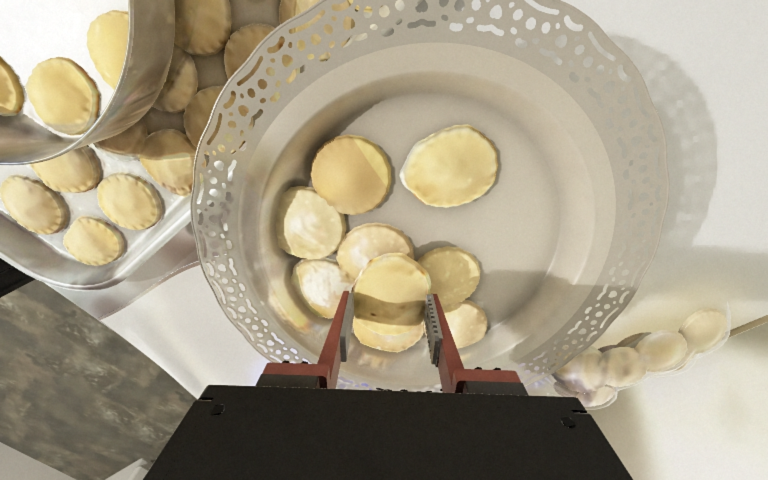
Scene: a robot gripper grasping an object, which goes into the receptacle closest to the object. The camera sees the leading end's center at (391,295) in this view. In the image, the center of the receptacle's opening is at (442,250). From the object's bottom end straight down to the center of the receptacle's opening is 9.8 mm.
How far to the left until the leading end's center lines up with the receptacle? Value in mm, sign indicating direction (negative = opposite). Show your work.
Leading end at (391,295), receptacle at (442,250)
Gap along the axis ≈ 9.8 mm
Pushed straight in, it lands at (391,286)
Its miss has a component of 55.3 px to the left
Scale that way ≈ 1.51 px/mm
Offset = 55.3 / 1.51 = 36.6 mm
So: -36.6
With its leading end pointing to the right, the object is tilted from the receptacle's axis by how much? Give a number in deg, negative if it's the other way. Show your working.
Leading end at (391,295)
10 mm back along its center line: (391,303)
If it were straight, that would be at (391,305)
The difference has a component of 0.4 px to the right
At about 1.59 px/mm, that's 0.4 / 1.59 = 0.3 mm
Its back end leans asin(0.3 / 10) = 2° that way, so its leading end points to the left
So: -2
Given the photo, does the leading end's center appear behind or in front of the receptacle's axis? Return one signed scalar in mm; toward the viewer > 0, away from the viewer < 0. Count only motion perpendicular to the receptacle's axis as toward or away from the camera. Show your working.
Leading end at (391,295), receptacle at (442,250)
Gap along the axis ≈ 9.8 mm
Pushed straight in, it lands at (391,286)
Its miss has a component of 29.3 px away from the viewer
Scale that way ≈ 1.29 px/mm
Offset = 29.3 / 1.29 = 22.7 mm
So: -22.7
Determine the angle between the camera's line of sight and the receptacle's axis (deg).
29
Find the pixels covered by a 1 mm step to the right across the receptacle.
1.6
